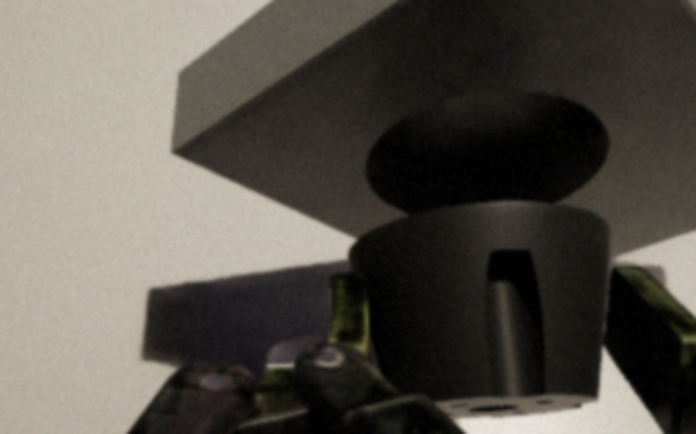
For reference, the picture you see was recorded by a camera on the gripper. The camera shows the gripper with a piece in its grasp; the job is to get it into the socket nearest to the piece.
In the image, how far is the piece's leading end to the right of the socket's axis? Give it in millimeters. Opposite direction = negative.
-4.6

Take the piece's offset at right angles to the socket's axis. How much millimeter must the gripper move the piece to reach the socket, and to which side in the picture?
4.6 mm to the right

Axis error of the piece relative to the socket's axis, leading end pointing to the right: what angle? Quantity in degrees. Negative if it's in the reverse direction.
+0.6

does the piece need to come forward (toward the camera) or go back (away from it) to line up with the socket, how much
back, 8.5 mm

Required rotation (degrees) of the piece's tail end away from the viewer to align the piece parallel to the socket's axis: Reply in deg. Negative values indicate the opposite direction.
-7.5

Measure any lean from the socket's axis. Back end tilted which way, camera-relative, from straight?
Away from the camera.

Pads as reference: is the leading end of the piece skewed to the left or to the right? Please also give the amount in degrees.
1.1° left
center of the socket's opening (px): (485, 166)
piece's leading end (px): (476, 250)
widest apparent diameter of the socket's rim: 245 px
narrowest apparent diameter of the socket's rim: 128 px
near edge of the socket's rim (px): (477, 93)
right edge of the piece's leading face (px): (610, 236)
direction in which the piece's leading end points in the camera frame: [-0.05, -0.94, 0.33]
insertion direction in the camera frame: [-0.03, -0.89, 0.45]
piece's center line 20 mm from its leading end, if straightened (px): (485, 328)
